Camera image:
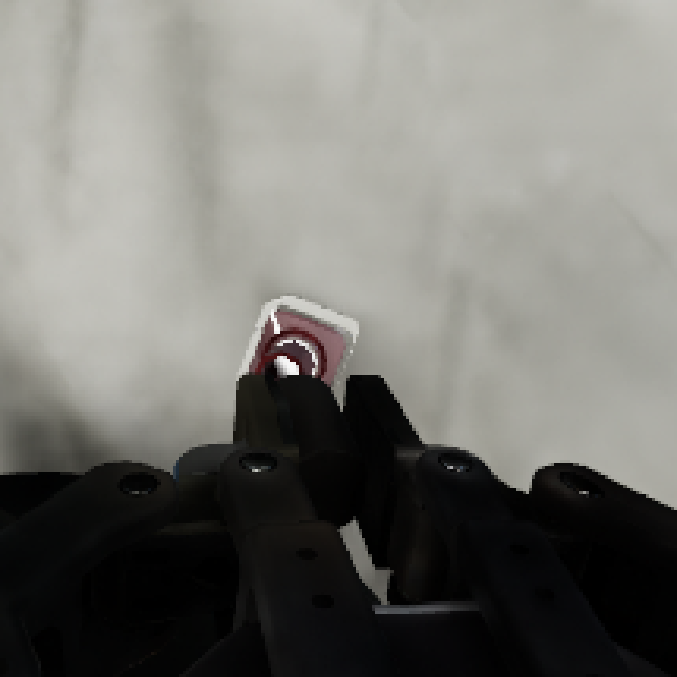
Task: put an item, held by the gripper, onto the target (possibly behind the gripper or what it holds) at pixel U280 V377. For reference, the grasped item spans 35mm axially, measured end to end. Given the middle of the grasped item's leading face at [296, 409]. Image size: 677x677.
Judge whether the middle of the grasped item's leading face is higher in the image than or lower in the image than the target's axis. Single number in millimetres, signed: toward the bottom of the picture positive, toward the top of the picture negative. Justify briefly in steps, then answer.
Leading end at [296, 409], target at [280, 377]
Gap along the axis ≈ 25.0 mm
Pushed straight on, it lands at [307, 392]
Its miss has a component of 13.6 px toward the bottom of the picture
Scale that way ≈ 4.16 px/mm
Offset = 13.6 / 4.16 = 3.3 mm
Answer: 3.3

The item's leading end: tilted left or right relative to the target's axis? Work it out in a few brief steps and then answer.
Leading end at [296, 409]
30 mm back along its center line: [321, 480]
If it were straight, that would be at [279, 437]
The difference has a component of 42.3 px right
At about 5.55 px/mm, that's 42.3 / 5.55 = 7.6 mm
Its tail end leans asin(7.6 / 30) = 15° that way, so its leading end points left
Answer: left

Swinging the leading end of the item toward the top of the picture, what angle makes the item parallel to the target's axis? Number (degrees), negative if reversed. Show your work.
Leading end at [296, 409]
30 mm back along its center line: [321, 480]
If it were straight, that would be at [279, 437]
The difference has a component of 43.1 px toward the bottom of the picture
At about 5.46 px/mm, that's 43.1 / 5.46 = 7.9 mm
Its tail end leans asin(7.9 / 30) = 15° that way, so its leading end points toward the top of the picture
Answer: -15
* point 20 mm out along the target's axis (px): [268, 389]
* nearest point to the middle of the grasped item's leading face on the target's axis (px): [265, 392]
